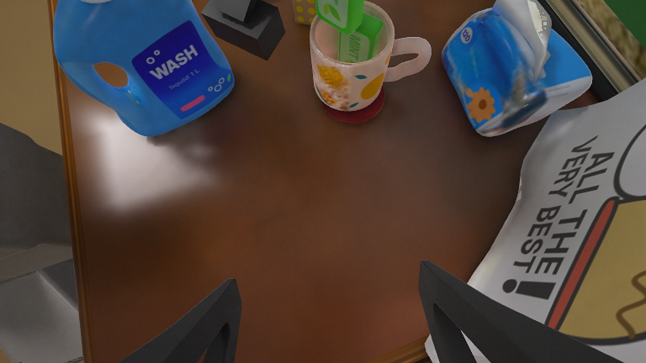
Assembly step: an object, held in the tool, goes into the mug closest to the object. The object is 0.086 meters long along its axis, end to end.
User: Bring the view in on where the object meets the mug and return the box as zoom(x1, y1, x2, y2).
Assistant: zoom(270, 0, 460, 190)
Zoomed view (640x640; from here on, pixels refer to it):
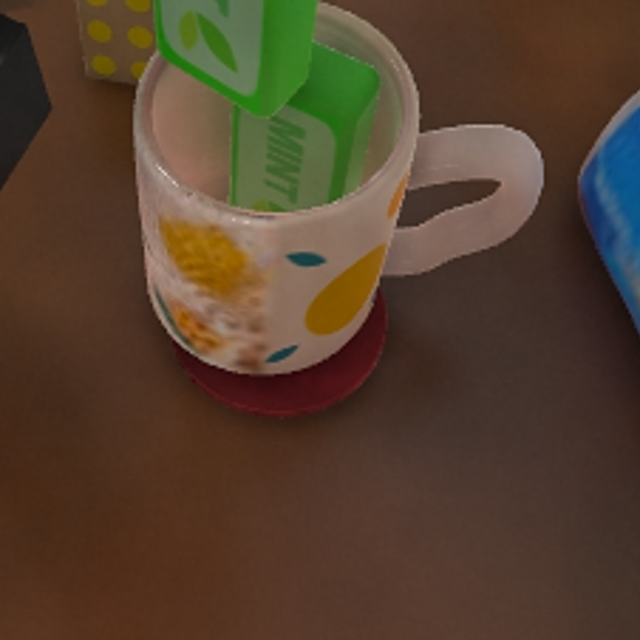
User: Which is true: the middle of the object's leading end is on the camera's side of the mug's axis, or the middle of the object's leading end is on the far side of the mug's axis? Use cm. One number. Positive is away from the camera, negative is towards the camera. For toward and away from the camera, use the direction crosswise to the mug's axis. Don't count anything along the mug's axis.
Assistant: 0.7
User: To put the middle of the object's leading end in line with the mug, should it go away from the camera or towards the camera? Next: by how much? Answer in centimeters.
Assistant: 0.7 cm towards
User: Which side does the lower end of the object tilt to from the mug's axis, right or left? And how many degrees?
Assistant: 0°
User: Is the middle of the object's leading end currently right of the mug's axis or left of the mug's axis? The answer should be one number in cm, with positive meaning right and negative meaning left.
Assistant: -1.6
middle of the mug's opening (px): [277, 103]
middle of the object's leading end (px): [231, 70]
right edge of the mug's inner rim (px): [407, 108]
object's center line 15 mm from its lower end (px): [232, 32]
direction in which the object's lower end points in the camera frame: [0.03, 0.28, 0.96]
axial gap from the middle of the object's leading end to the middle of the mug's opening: 0.5 cm
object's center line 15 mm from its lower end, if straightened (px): [232, 31]
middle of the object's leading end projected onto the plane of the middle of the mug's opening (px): [231, 84]
